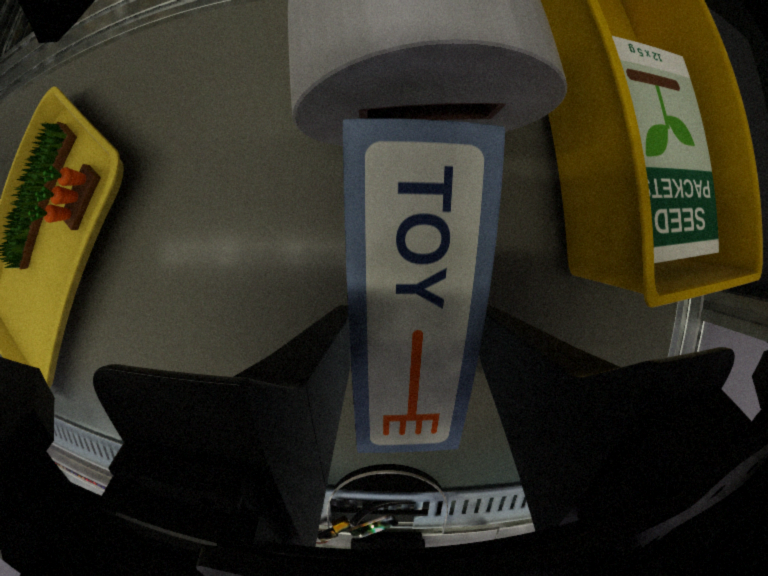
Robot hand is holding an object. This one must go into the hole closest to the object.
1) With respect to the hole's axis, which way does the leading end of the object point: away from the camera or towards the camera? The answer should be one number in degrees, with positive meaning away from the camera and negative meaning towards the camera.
-15
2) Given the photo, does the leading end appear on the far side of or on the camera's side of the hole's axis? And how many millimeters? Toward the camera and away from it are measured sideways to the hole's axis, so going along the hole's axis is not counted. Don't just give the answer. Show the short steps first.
Leading end at (423, 120), hole at (431, 112)
Gap along the axis ≈ 12.8 mm
Pushed straight in, it lands at (417, 79)
Its miss has a component of 34.3 px towards the camera
Scale that way ≈ 1.18 px/mm
Offset = 34.3 / 1.18 = 29.1 mm
=> Camera's side, 29.1 mm
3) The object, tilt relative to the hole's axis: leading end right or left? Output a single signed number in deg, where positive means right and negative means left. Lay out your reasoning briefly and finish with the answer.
Leading end at (423, 120)
50 mm back along its center line: (417, 291)
If it were straight, that would be at (445, 306)
The difference has a component of 28.7 px left
At about 3.49 px/mm, that's 28.7 / 3.49 = 8.2 mm
Its rear end leans asin(8.2 / 50) = 9° that way, so its leading end points right
=> 9
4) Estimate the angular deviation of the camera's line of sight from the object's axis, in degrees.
86 deg
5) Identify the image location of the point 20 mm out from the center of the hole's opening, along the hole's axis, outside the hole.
(439, 165)
